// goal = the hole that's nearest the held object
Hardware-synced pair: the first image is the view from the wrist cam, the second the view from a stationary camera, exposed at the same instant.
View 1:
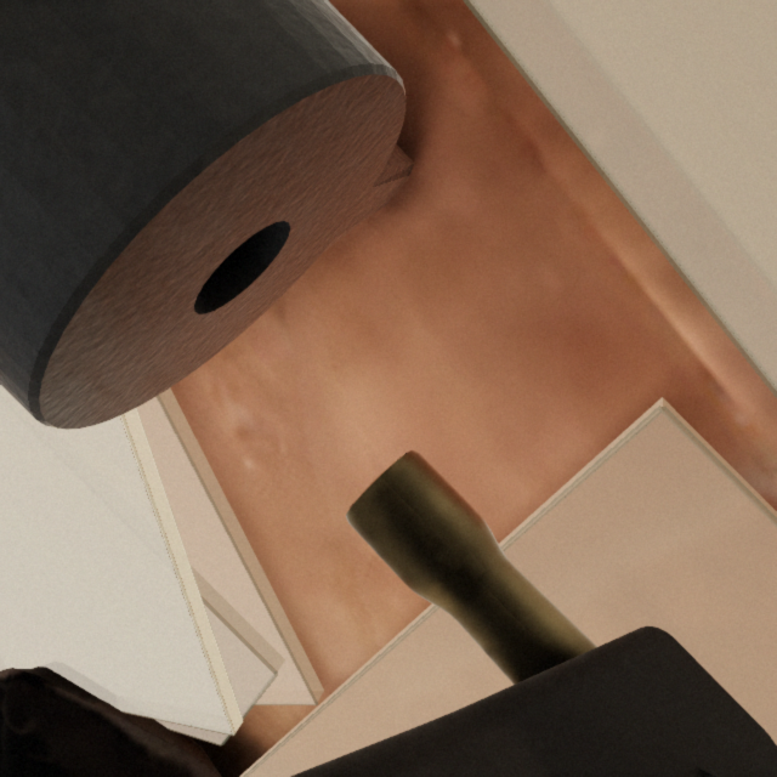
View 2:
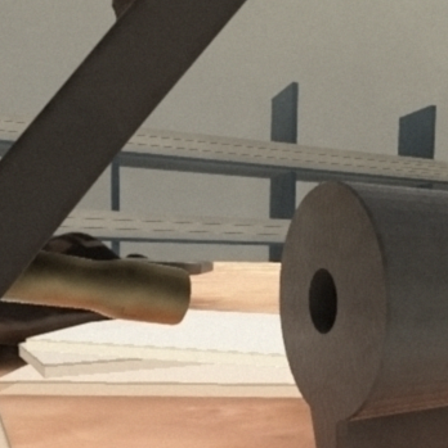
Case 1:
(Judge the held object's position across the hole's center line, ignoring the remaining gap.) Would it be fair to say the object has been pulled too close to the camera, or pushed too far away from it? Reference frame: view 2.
pushed

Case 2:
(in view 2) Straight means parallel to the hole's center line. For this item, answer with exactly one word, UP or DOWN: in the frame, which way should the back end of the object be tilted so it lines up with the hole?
DOWN

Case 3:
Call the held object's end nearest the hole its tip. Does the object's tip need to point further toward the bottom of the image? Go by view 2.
No

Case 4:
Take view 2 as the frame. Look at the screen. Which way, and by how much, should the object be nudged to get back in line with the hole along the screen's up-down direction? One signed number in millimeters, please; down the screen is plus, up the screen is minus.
+1.3 mm

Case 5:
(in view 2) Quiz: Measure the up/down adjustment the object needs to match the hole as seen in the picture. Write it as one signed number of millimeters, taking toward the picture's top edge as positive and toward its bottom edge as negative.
-1.3 mm

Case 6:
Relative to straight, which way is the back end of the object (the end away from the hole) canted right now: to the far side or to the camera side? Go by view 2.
Camera side

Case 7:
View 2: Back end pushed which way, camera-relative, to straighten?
Away from the camera.
